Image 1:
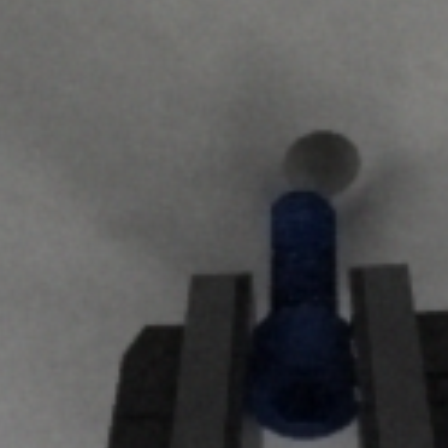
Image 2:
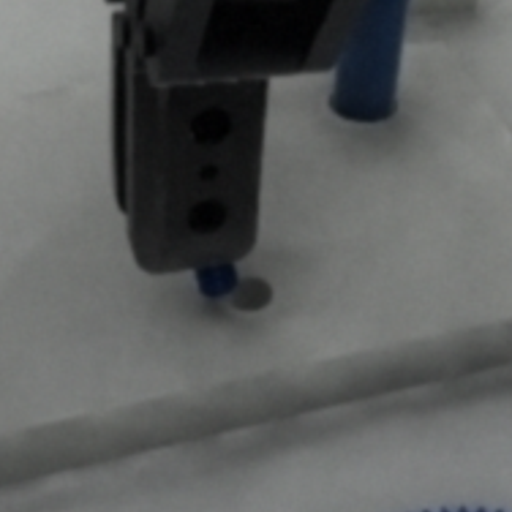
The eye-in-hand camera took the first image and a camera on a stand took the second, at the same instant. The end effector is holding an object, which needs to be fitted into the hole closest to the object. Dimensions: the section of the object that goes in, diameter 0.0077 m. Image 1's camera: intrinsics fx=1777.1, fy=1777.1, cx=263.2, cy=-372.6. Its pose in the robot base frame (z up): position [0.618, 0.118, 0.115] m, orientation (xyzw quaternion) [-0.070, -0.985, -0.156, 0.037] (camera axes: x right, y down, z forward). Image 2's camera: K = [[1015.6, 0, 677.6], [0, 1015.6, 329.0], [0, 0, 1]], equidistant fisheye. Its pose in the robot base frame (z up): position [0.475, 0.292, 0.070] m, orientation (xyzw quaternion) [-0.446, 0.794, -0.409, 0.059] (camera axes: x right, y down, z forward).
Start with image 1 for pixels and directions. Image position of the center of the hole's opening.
(321, 165)
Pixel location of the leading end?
(303, 212)
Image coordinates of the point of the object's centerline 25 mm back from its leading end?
(304, 391)
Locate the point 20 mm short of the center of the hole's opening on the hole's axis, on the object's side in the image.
(344, 275)
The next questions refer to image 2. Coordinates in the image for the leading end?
(219, 285)
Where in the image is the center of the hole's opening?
(249, 293)
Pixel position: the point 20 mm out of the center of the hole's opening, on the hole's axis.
(248, 210)
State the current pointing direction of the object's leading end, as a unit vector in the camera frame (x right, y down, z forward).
[-0.06, 0.73, 0.68]
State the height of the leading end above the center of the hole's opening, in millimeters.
1 mm
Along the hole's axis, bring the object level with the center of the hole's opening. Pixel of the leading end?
(219, 290)
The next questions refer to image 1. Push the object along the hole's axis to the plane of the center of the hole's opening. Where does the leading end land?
(302, 206)
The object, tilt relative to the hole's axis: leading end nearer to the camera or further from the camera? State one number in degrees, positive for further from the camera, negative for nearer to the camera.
-9.2
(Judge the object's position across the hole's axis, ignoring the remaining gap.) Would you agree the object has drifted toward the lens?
No
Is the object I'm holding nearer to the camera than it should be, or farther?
It's farther than it should be.
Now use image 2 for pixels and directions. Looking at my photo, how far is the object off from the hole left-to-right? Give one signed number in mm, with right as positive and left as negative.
-6 mm
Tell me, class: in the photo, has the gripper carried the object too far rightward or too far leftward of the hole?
It has carried it too far leftward.
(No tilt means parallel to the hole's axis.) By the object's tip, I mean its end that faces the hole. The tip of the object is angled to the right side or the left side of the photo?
It is angled to the right side.
